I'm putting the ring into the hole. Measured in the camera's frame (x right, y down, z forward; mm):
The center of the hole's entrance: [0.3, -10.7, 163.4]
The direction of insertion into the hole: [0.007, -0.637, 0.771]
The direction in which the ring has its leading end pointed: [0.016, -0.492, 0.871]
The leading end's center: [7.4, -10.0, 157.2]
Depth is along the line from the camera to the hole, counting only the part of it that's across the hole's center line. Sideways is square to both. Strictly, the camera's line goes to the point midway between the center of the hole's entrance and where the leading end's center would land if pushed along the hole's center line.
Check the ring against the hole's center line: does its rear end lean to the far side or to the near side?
Near side
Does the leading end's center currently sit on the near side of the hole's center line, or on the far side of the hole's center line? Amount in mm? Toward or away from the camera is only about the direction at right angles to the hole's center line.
Near side, 3.3 mm
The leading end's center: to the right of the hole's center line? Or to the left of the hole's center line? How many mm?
Right, 7.2 mm
